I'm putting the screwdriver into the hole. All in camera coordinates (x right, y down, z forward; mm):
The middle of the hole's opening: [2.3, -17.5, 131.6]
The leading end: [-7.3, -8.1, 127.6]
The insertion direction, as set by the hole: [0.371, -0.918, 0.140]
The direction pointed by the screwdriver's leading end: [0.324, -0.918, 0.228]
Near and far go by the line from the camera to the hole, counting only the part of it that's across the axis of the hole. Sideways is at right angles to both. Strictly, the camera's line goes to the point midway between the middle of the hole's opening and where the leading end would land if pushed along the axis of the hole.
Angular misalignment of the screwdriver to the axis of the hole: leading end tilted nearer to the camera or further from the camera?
further
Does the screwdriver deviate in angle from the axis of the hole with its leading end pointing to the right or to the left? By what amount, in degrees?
2.2° left
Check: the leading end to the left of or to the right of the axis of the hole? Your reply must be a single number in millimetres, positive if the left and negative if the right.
5.5
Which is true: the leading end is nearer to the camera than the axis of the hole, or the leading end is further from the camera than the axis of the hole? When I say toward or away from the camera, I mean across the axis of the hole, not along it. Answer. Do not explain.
nearer
